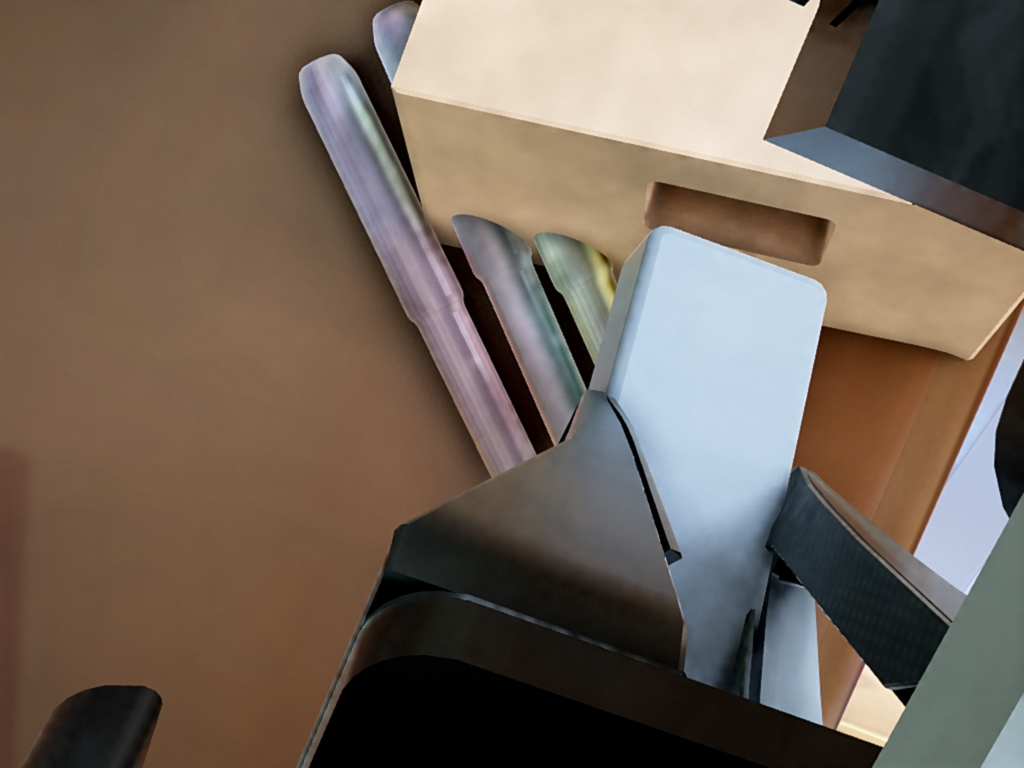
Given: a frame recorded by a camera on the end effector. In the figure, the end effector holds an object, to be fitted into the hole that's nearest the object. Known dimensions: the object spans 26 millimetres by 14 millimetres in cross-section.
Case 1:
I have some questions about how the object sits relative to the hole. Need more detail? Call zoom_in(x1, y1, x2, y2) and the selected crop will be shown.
zoom_in(460, 0, 960, 500)
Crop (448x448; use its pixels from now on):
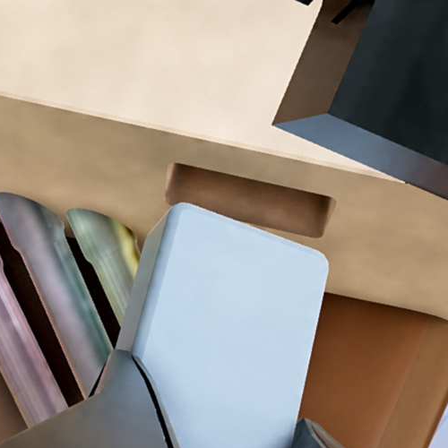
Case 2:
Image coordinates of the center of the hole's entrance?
(246, 201)
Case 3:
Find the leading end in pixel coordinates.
(237, 240)
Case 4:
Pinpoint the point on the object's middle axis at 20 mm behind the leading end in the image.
(209, 359)
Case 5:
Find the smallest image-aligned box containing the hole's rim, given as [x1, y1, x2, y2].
[163, 160, 338, 239]
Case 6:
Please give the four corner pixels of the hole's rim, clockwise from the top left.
(168, 160), (338, 198), (321, 239), (163, 204)
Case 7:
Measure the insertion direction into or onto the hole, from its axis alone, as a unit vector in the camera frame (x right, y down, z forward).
[0.27, -0.91, 0.32]
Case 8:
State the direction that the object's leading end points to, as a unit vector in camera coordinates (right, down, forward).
[0.27, -0.91, 0.32]
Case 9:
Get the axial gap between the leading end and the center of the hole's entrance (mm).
9 mm
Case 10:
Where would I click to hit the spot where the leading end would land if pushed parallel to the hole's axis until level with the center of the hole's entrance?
(251, 187)
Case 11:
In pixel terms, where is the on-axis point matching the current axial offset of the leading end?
(233, 253)
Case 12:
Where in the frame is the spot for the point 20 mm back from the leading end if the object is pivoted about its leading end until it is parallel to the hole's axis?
(208, 359)
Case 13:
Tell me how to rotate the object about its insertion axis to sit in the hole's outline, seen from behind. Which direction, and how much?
Counterclockwise, 16 degrees
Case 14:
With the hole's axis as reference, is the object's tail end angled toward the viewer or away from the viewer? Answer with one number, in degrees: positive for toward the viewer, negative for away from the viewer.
0
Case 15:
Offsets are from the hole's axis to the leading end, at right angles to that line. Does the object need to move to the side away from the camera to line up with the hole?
Yes
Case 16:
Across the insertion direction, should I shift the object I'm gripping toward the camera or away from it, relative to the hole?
I should shift it away from the camera.
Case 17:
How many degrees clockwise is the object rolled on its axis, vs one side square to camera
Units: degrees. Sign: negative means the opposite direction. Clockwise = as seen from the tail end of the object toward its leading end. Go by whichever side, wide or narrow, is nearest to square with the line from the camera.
17
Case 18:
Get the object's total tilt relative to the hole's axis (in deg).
0°
